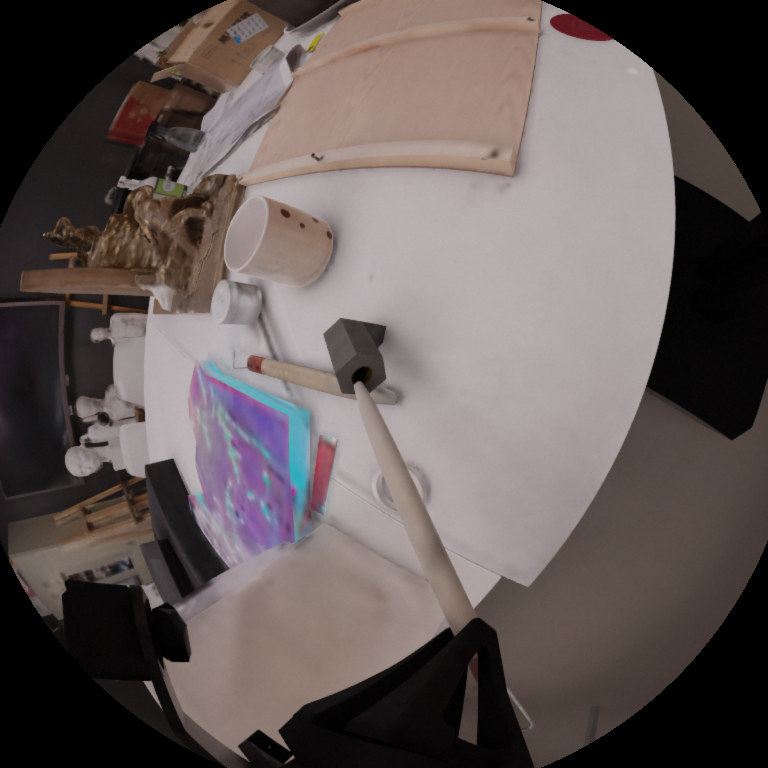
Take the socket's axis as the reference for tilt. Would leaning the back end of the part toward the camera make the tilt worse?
No

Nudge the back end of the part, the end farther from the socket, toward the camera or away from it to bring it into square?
Toward the camera

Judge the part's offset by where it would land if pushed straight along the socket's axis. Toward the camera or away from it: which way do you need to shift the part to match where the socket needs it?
Toward

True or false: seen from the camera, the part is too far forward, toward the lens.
False

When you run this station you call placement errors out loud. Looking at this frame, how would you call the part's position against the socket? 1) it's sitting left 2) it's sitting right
1

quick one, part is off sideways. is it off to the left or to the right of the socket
to the left

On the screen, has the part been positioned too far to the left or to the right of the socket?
It has been positioned too far to the left.
